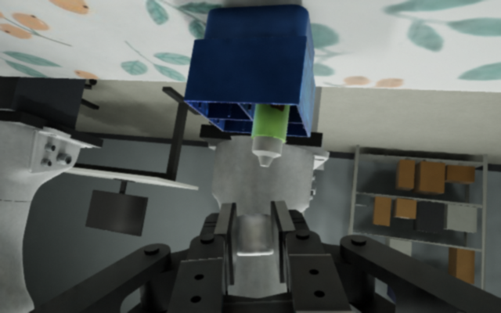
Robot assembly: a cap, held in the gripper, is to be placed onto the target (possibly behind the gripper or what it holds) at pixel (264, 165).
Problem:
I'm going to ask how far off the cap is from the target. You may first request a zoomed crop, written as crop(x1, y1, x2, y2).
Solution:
crop(190, 130, 320, 260)
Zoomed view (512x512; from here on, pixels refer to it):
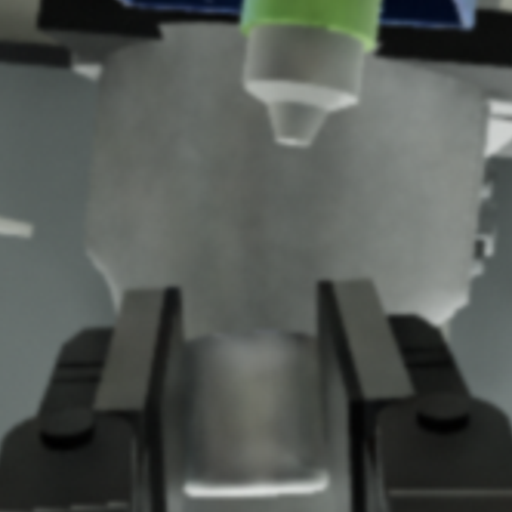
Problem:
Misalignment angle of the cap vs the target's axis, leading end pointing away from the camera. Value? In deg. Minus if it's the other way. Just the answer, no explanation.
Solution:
+10
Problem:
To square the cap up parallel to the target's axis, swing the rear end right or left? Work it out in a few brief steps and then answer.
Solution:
Leading end at [249, 342]
10 mm back along its center line: [253, 422]
If it were straight, that would be at [239, 422]
The difference has a component of 13.9 px right
At about 7.96 px/mm, that's 13.9 / 7.96 = 1.7 mm
Its rear end leans asin(1.7 / 10) = 10° that way, so its leading end points left
Final answer: Left
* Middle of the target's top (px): [293, 142]
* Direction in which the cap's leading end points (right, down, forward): [-0.04, -0.94, 0.33]
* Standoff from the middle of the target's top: 26.0 mm
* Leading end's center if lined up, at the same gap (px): [266, 345]
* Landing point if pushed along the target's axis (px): [276, 142]
